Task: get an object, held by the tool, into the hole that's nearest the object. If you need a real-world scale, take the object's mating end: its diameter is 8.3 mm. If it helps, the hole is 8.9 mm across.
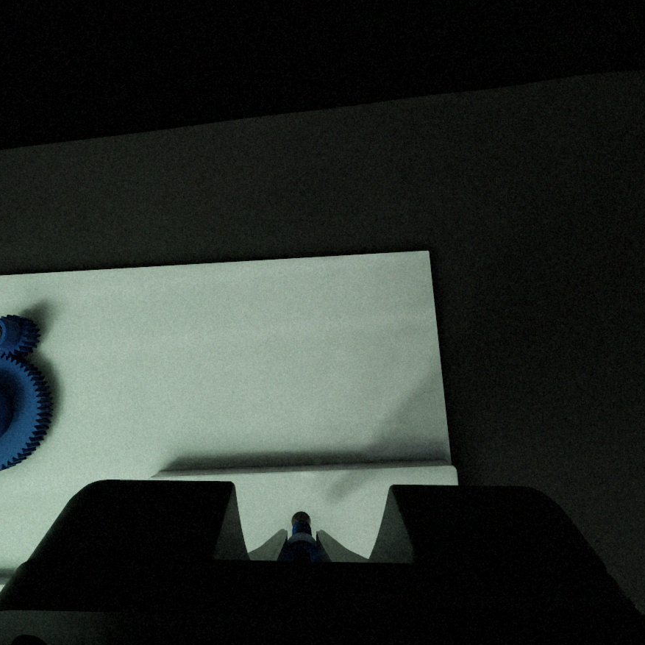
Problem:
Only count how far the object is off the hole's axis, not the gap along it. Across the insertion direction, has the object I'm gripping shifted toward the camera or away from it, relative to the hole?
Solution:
It has shifted toward the camera.
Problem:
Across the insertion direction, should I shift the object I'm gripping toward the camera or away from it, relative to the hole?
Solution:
I should shift it away from the camera.
